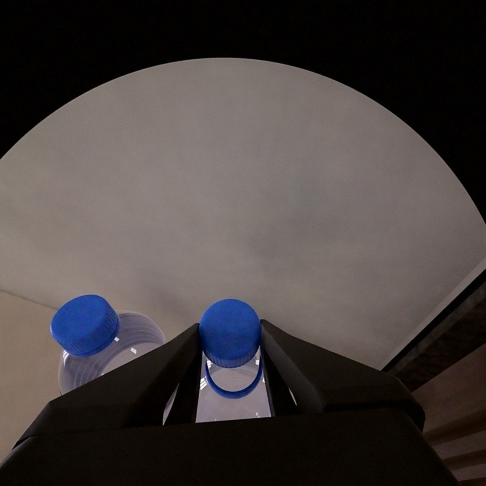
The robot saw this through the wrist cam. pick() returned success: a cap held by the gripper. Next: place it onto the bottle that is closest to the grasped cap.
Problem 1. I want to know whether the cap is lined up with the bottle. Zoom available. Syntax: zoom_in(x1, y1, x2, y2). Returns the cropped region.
zoom_in(170, 270, 290, 390)
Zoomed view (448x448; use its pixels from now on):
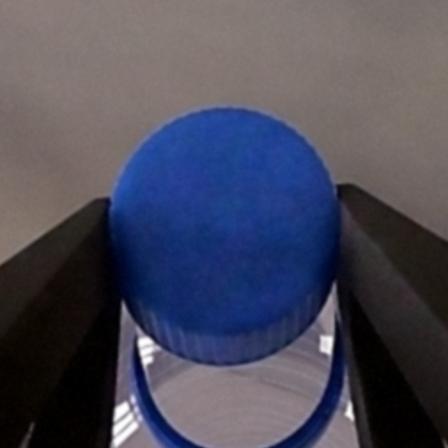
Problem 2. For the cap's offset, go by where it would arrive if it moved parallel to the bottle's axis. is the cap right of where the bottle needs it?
no
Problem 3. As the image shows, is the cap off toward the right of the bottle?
No
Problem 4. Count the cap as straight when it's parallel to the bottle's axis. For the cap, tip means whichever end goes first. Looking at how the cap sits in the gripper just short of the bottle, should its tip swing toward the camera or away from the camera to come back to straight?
Its tip should swing 7.2° toward the camera.
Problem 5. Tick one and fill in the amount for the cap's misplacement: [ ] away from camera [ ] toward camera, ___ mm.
Away from camera, 7.6 mm
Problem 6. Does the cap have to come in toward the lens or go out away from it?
in
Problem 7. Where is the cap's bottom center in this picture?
[226, 245]
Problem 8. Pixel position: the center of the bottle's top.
[236, 316]
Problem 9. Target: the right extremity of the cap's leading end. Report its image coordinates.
[337, 235]
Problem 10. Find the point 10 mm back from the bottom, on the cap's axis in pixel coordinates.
[224, 218]
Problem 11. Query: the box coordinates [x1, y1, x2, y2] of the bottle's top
[136, 223, 334, 423]
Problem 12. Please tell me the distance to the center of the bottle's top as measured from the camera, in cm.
13.2 cm
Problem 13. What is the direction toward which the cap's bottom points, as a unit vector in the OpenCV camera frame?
[-0.01, 0.63, 0.77]
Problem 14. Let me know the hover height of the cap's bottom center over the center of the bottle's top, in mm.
4.2
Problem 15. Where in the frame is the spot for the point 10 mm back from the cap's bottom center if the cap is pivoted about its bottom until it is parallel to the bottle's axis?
[224, 208]
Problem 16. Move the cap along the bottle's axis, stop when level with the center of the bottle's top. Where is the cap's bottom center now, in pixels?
[227, 260]
